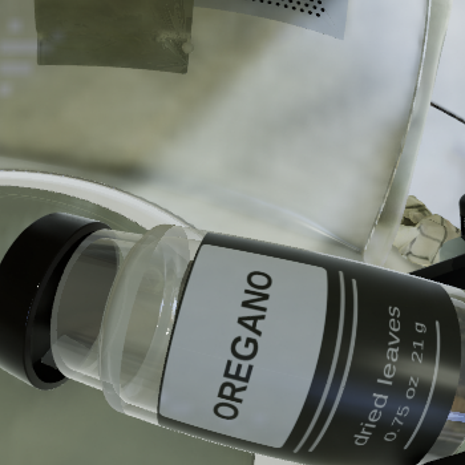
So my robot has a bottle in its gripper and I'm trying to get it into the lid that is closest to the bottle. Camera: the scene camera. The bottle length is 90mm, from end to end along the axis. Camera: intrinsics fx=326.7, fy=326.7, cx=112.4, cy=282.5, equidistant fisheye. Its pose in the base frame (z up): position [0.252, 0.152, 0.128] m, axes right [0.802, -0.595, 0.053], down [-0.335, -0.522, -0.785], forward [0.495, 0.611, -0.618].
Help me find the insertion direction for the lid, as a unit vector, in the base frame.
[-0.44, 0.90, -0.02]
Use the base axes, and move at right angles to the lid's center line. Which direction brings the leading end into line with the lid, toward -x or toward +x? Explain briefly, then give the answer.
Move toward the bottom of the picture ≈ 2.4 mm, along [-0.64, -0.33, -0.69]
Move further from the camera ≈ 0.5 mm, along [0.62, 0.29, -0.73]
x: 2.4 × -0.64 + 0.5 × 0.62 = -1.2 mm
=> -x
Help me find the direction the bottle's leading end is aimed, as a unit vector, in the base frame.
[-0.44, 0.89, -0.14]
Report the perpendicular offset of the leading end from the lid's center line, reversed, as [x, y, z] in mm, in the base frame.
[-1.2, -0.6, -2.0]
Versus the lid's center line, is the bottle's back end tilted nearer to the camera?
yes
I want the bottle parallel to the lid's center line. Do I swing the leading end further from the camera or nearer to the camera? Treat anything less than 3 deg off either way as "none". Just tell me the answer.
nearer
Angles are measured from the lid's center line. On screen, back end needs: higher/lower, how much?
Lower, 5°
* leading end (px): (96, 305)
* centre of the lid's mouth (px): (80, 309)
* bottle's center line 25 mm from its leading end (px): (196, 331)
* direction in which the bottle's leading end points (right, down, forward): [-0.89, -0.20, 0.41]
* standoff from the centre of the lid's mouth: 3.9 mm
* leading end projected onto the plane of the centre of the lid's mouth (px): (83, 300)
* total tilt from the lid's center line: 7 deg
